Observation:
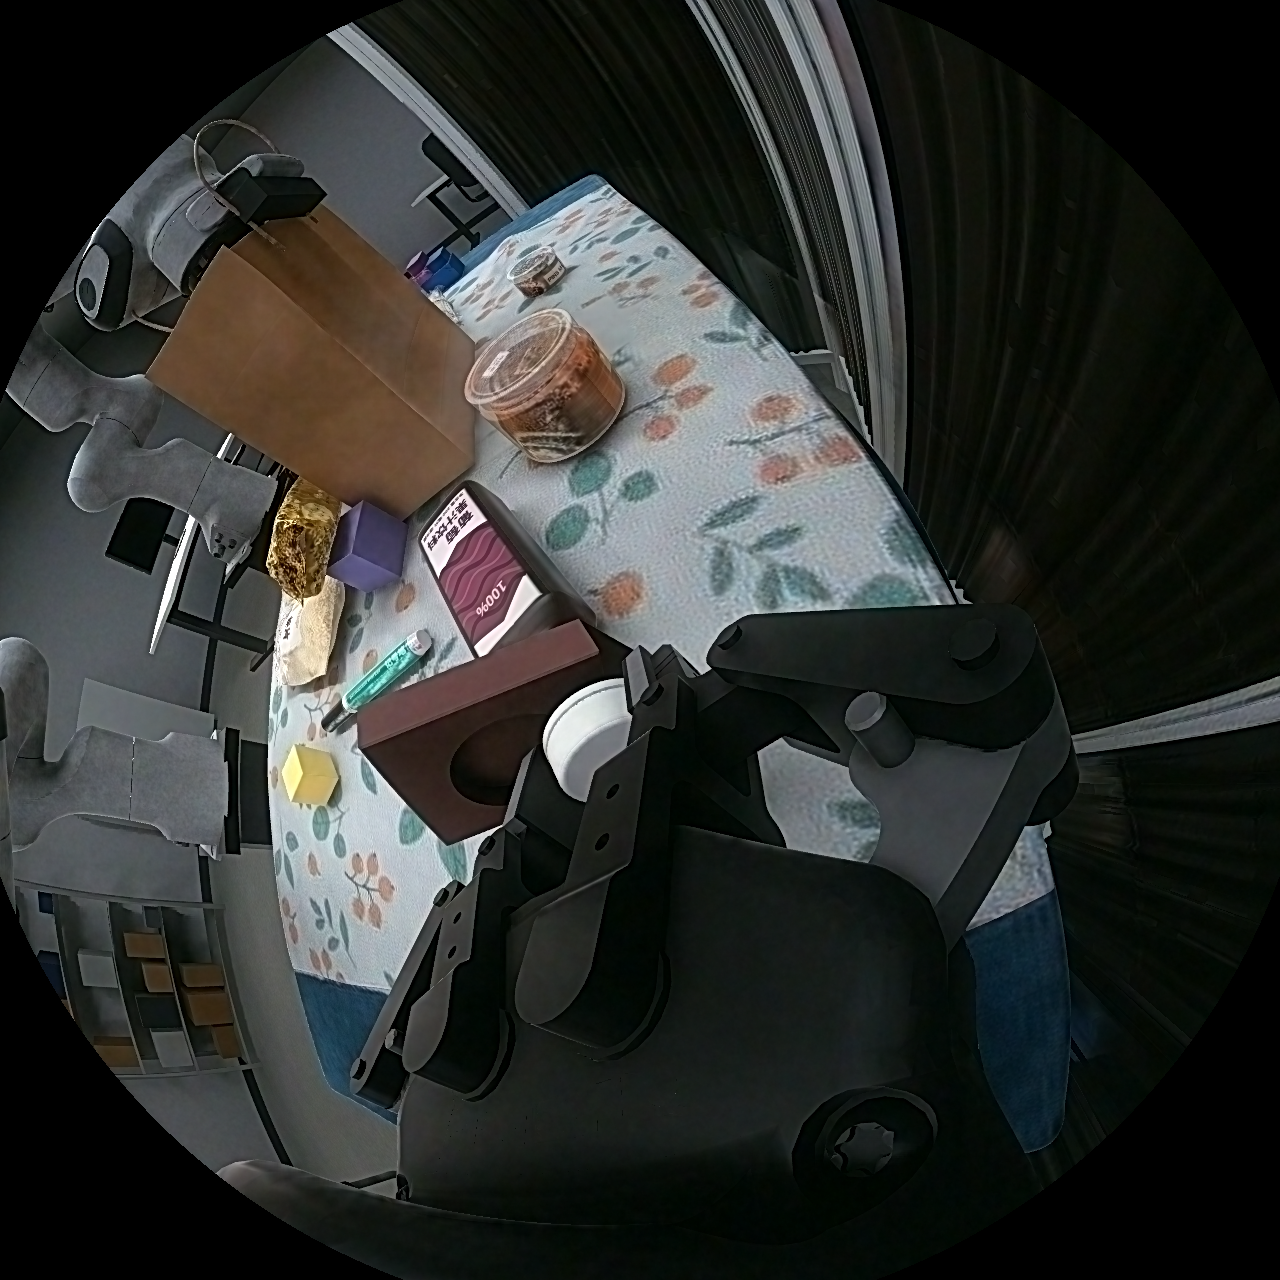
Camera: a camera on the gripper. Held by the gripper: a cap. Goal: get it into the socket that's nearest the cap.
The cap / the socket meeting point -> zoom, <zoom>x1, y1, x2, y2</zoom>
<zoom>390, 500, 850, 960</zoom>
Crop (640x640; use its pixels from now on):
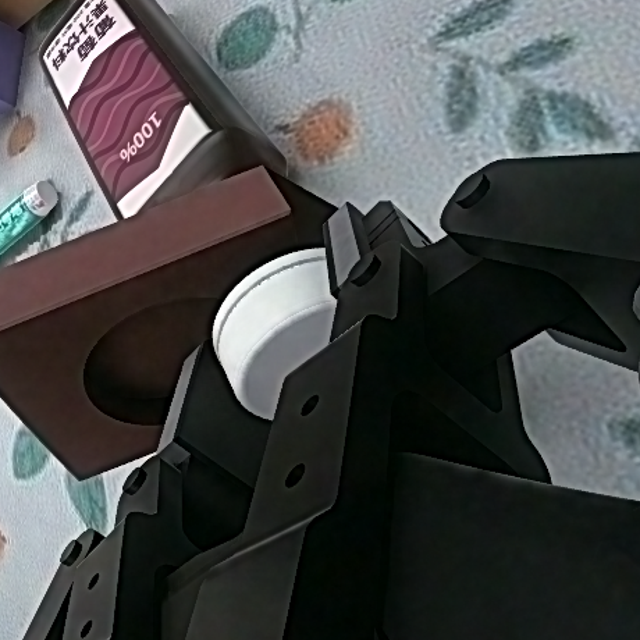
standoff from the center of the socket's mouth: 9 mm
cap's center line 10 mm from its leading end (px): (316, 351)
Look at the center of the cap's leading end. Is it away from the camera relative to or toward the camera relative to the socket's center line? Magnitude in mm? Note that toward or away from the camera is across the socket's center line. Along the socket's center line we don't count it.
9 mm toward
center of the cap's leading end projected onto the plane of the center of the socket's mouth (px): (283, 290)
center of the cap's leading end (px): (298, 317)
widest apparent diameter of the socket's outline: 188 px
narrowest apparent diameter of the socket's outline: 120 px
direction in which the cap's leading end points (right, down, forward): [-0.40, -0.55, 0.74]
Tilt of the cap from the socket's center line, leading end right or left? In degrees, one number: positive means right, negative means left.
2
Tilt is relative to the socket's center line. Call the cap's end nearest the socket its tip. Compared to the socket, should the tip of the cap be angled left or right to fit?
Left.
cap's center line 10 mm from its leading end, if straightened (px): (318, 351)
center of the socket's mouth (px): (176, 367)
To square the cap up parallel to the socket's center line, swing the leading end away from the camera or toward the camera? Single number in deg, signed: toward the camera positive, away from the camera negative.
2
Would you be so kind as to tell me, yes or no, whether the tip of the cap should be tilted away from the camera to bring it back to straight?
No
